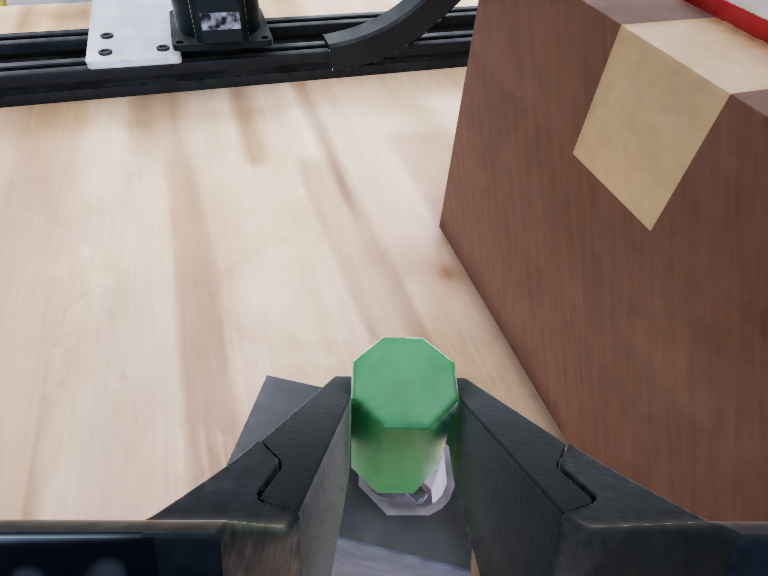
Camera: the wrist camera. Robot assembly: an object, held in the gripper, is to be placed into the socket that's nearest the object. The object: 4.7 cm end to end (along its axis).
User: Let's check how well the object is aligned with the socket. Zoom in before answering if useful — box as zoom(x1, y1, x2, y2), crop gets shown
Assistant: zoom(260, 290, 520, 550)
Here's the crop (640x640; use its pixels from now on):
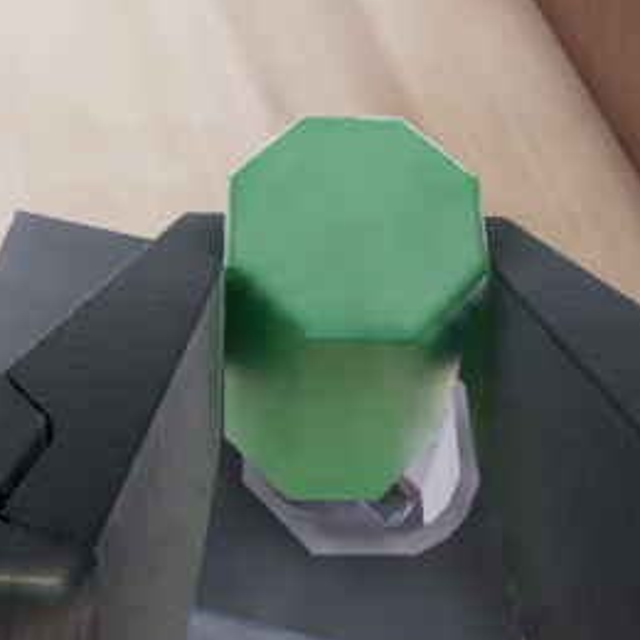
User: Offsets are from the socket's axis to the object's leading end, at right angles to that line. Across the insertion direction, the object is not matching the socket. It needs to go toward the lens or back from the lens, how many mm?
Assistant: Back from the lens, 3.1 mm.
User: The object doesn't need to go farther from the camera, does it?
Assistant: Yes, it does.
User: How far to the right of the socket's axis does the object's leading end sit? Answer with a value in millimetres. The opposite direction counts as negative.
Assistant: -3.6
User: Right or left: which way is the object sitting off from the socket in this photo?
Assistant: left
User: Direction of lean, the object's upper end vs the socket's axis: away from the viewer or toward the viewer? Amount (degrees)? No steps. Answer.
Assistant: Toward, 1°
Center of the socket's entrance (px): (359, 433)
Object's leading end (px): (321, 451)
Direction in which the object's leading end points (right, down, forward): [-0.05, 0.66, 0.75]
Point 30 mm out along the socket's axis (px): (387, 294)
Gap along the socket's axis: 0.6 mm
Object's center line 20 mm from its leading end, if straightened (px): (334, 365)
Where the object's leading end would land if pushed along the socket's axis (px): (320, 454)
